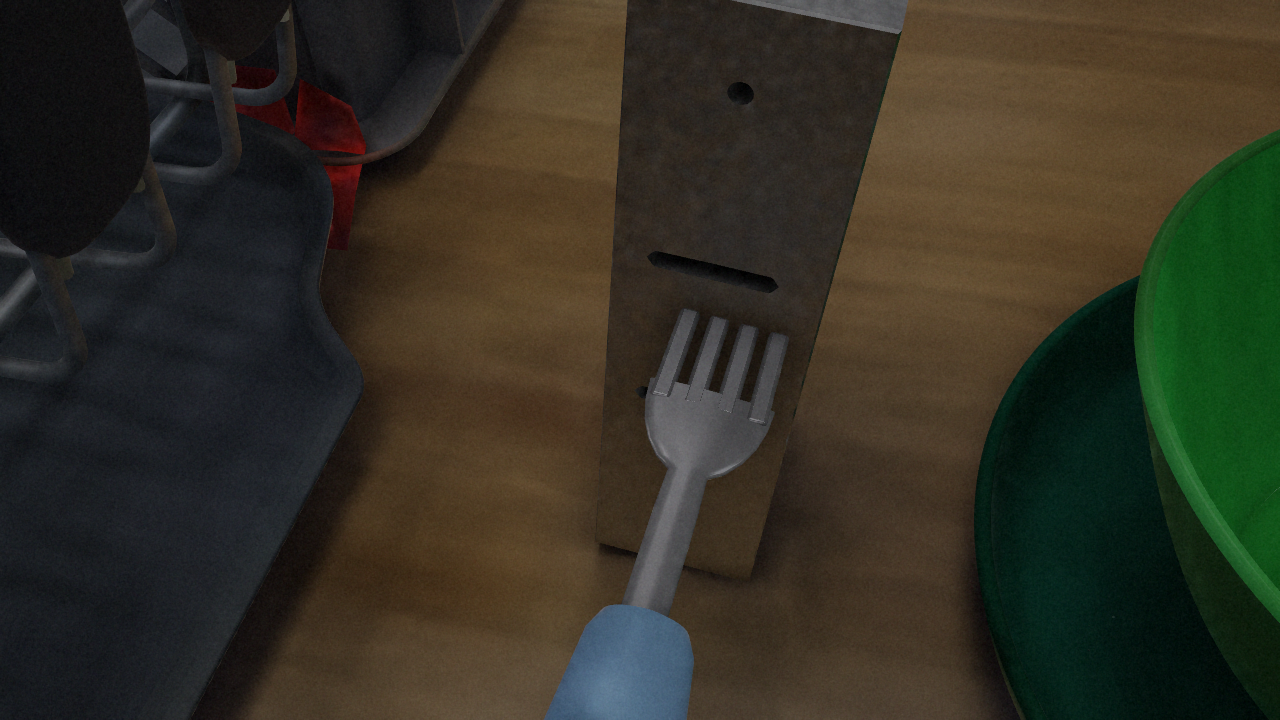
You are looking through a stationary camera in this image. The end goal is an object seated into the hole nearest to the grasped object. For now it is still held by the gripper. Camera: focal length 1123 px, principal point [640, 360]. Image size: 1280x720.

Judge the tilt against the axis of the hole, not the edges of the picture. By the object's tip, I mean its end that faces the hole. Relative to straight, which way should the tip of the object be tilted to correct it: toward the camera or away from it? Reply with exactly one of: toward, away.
toward

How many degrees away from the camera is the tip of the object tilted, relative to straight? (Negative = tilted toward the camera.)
5°

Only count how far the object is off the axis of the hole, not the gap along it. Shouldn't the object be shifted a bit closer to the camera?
Yes

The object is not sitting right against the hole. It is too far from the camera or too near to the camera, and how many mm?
Too far from the camera, by 8 mm.

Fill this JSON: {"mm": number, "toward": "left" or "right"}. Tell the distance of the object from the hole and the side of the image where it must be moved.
{"mm": 6, "toward": "left"}

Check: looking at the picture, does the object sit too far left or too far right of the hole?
Too far right
